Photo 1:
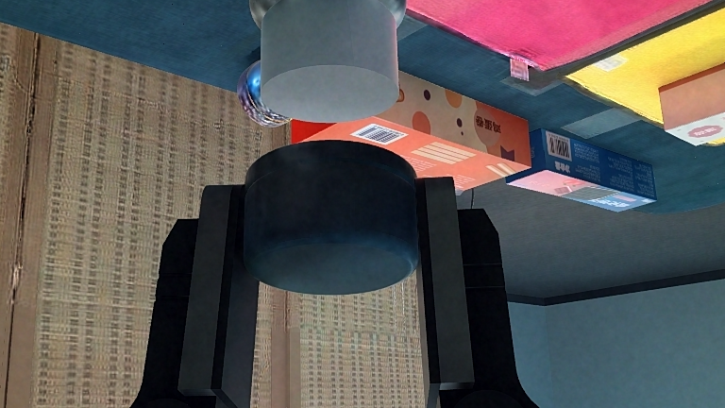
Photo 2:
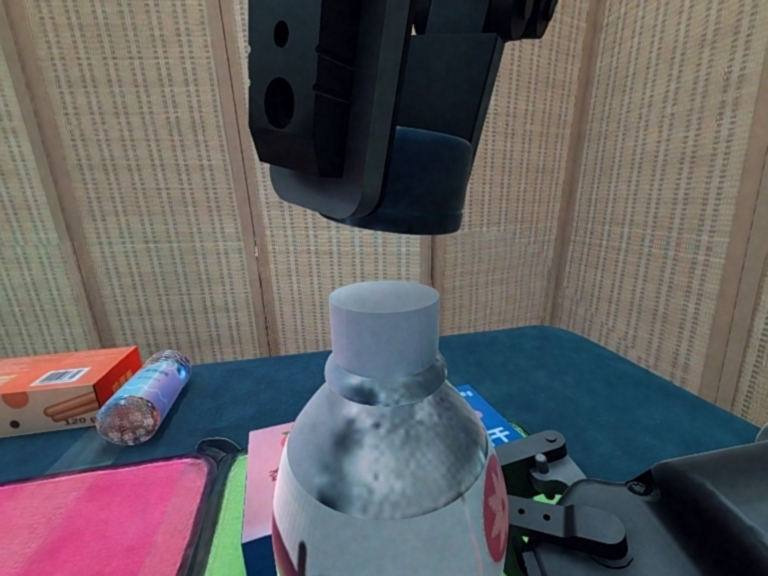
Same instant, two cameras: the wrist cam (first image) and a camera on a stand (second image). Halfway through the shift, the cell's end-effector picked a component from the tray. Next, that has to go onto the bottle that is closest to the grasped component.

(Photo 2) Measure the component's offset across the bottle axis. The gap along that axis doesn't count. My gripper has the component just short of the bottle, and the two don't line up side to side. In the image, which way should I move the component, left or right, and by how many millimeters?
Left, 1.3 mm

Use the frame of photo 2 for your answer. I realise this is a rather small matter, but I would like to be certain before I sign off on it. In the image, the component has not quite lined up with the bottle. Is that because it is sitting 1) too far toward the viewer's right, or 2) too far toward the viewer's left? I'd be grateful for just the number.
1

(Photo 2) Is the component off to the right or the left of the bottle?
It's off to the right.

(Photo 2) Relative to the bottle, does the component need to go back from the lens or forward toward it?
Back from the lens, 1.2 mm.

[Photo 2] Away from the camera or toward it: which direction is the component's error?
Toward the camera.

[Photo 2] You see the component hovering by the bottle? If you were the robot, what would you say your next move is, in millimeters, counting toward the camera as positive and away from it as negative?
-1.2 mm

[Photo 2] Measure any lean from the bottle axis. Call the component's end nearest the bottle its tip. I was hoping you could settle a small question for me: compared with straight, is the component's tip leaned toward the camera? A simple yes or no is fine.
No

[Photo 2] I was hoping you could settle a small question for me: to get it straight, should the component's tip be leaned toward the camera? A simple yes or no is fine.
Yes

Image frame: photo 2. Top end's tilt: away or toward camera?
toward

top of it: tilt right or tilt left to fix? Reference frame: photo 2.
left
